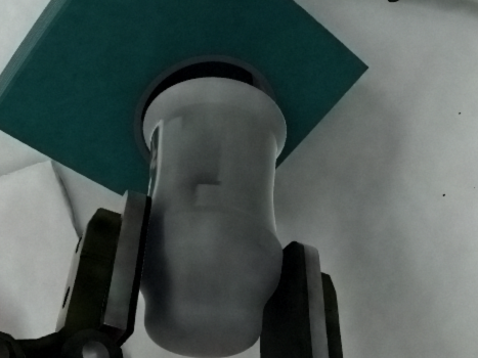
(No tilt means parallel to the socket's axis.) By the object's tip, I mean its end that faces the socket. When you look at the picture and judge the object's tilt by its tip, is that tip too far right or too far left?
The tip is too far right.
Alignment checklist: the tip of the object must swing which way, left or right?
left
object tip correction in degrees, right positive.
-18.6
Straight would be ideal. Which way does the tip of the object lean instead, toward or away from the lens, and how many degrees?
Toward the lens, 9.5°
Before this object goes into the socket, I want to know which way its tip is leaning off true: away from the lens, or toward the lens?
Toward the lens
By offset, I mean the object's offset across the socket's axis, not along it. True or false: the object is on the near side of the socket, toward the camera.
True
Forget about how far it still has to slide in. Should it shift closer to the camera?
No
